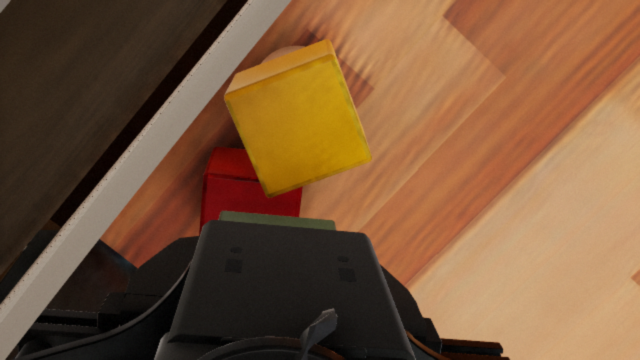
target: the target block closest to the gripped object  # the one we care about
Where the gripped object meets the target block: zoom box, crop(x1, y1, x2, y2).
crop(130, 100, 390, 360)
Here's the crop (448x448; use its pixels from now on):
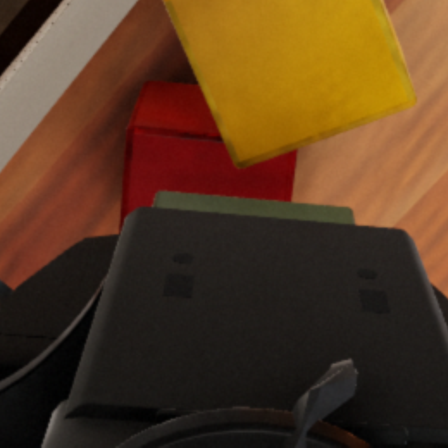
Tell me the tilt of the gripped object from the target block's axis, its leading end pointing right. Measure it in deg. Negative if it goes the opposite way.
-0.4
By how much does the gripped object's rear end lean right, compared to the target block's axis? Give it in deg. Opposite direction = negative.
0.4
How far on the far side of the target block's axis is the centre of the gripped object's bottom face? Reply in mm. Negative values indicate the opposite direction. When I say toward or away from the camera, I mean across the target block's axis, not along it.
-2.8
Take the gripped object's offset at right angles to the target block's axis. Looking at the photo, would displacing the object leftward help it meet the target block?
Yes
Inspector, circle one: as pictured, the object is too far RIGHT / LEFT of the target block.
Right
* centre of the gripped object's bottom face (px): [246, 286]
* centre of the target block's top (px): [205, 212]
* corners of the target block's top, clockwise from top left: [125, 125], [299, 143], [280, 294], [114, 279]
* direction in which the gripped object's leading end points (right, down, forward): [-0.04, -0.33, 0.94]
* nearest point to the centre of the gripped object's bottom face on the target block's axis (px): [192, 298]
